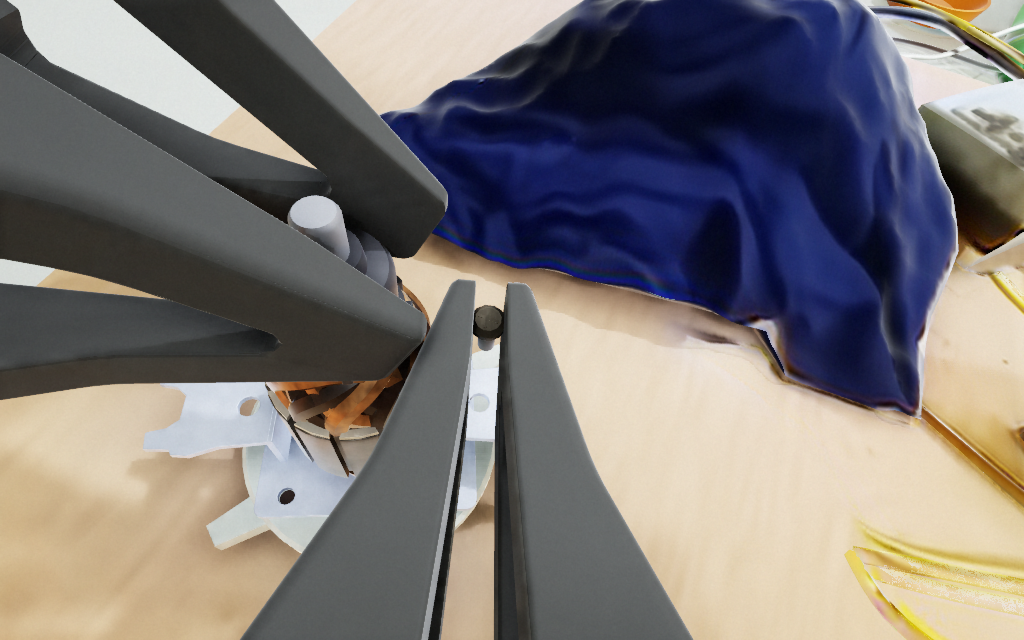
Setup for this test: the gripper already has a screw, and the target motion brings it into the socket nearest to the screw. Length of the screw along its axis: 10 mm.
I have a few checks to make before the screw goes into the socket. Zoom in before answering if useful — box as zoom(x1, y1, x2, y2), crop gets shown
zoom(410, 240, 600, 430)
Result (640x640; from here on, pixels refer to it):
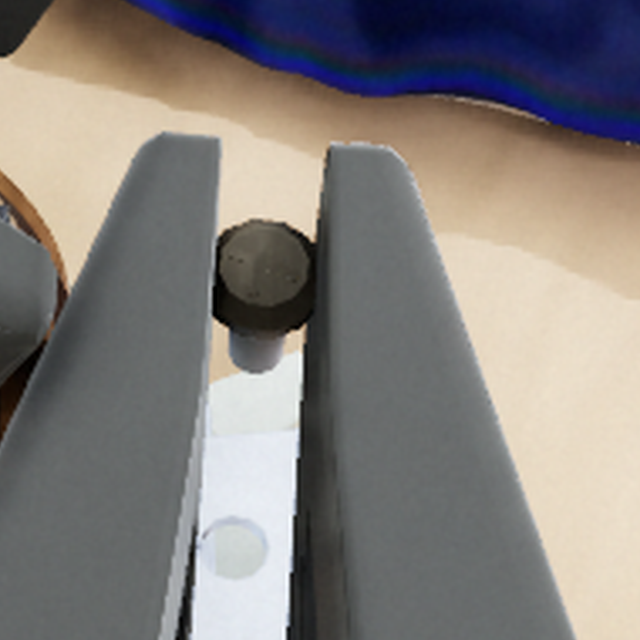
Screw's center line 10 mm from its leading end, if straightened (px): [271, 240]
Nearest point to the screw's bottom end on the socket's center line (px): [266, 324]

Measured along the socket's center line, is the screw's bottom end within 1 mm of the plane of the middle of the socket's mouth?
No
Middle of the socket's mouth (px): [233, 547]
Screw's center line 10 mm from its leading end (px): [264, 264]

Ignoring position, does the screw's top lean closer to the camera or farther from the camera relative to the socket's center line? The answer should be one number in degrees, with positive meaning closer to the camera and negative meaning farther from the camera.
7
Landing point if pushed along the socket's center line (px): [224, 571]
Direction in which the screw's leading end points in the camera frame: [-0.08, 0.43, 0.90]

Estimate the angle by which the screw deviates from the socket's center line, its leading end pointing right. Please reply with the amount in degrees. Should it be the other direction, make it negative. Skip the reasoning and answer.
1

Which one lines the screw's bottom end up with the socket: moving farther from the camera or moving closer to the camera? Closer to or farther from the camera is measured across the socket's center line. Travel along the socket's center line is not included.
Farther

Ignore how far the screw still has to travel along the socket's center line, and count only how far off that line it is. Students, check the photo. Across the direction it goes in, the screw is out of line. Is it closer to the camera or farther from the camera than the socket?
Closer
